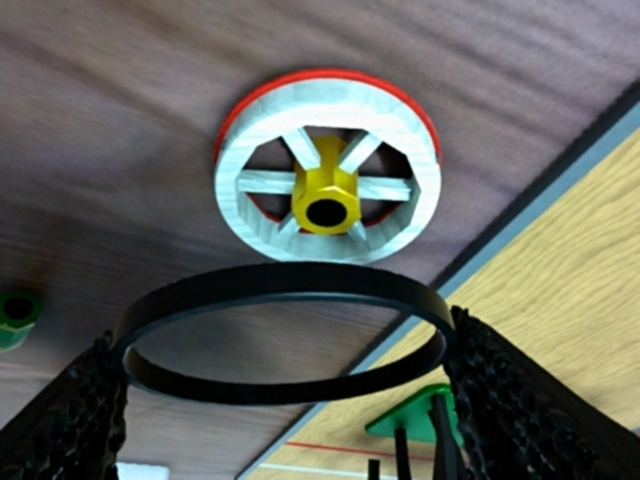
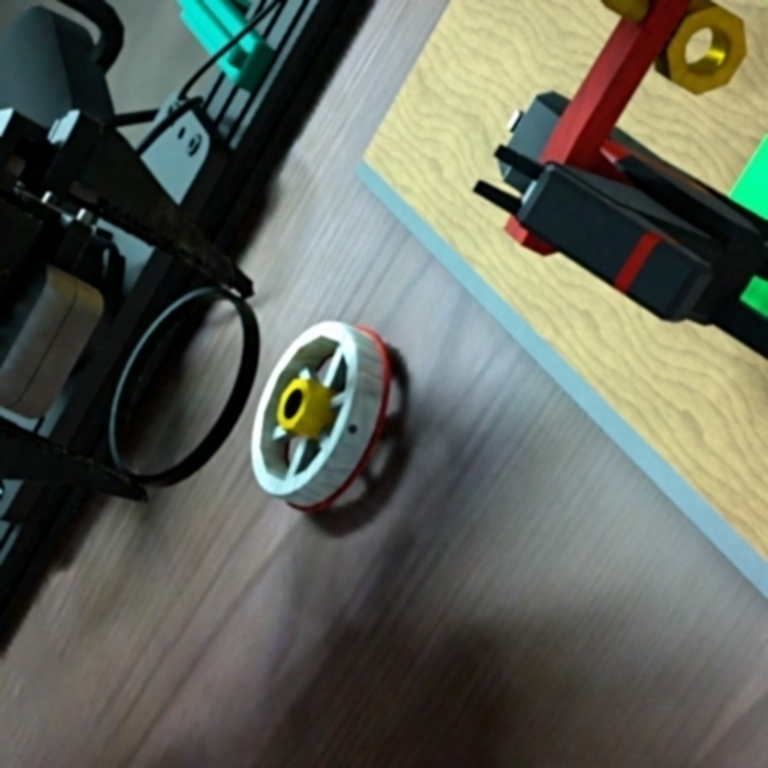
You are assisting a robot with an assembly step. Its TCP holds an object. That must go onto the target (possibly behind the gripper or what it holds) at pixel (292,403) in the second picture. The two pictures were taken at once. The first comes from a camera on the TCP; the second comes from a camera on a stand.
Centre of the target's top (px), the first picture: [326, 213]
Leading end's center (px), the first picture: [289, 342]
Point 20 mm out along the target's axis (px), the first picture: [326, 269]
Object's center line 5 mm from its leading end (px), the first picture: [289, 364]
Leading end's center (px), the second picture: [189, 389]
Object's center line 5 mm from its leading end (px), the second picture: [178, 384]
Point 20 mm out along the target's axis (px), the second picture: [245, 385]
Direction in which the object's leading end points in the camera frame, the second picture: [0.70, 0.39, 0.60]
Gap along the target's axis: 40 mm
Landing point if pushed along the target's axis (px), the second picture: [286, 426]
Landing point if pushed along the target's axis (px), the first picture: [297, 215]
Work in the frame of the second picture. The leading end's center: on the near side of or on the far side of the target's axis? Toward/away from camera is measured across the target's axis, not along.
Near side
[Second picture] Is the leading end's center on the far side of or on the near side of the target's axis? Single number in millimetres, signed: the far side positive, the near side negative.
-2
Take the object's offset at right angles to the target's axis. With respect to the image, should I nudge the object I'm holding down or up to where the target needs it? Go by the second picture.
up
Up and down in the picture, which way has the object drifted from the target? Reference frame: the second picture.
Down
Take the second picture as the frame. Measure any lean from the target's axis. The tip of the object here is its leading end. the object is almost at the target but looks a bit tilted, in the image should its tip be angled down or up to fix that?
its tip should be angled up.
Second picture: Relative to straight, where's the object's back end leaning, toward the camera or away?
It's leaning toward the camera.
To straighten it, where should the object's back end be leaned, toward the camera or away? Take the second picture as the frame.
It should be leaned away from the camera.
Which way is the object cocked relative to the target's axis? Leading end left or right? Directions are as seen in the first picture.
Left
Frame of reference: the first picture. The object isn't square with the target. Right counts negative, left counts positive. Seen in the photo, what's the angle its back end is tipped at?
-5°
